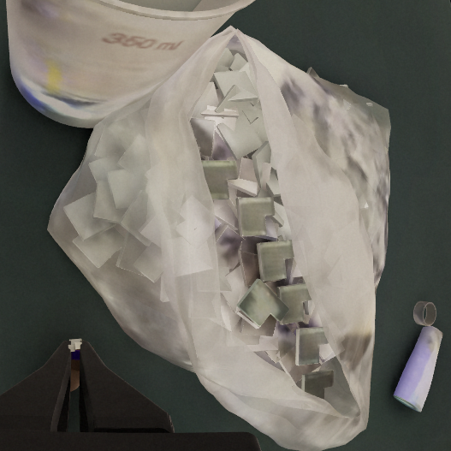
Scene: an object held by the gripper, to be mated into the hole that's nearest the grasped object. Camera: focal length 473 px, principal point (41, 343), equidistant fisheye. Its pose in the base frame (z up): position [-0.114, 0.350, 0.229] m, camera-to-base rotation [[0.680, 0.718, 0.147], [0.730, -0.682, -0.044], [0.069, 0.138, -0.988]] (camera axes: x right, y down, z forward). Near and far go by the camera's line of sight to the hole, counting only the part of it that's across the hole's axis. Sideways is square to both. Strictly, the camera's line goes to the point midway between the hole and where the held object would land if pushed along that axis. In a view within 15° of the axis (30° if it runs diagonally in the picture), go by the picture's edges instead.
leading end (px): (75, 342)
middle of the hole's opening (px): (79, 355)
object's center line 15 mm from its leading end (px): (75, 346)
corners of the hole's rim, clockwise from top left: (72, 350), (86, 351), (86, 359), (72, 358)
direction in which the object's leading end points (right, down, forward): [0.08, -0.10, 0.99]
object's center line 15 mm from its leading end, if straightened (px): (82, 328)
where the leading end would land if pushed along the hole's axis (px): (72, 348)
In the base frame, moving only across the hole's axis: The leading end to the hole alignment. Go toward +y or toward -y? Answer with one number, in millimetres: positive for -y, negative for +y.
-0.1
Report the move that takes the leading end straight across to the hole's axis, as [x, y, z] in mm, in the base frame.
[3.9, 0.1, 1.4]
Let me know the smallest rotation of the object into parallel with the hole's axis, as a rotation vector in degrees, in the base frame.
[-25, -12, -4]
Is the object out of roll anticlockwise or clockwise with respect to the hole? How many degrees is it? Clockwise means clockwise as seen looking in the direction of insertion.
7° anticlockwise
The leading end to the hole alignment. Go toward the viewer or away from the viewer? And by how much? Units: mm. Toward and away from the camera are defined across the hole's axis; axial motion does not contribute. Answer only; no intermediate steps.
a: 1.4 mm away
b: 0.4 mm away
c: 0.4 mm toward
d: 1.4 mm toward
d
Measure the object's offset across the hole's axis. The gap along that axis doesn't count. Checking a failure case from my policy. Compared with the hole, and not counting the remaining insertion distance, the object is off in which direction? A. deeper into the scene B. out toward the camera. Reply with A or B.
A
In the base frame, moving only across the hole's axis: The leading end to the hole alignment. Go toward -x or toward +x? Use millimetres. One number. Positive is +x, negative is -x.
+3.9
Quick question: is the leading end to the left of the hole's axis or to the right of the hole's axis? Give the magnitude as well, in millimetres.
3.9 mm left
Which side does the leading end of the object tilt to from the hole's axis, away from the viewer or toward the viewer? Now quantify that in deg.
28° away
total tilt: 28°
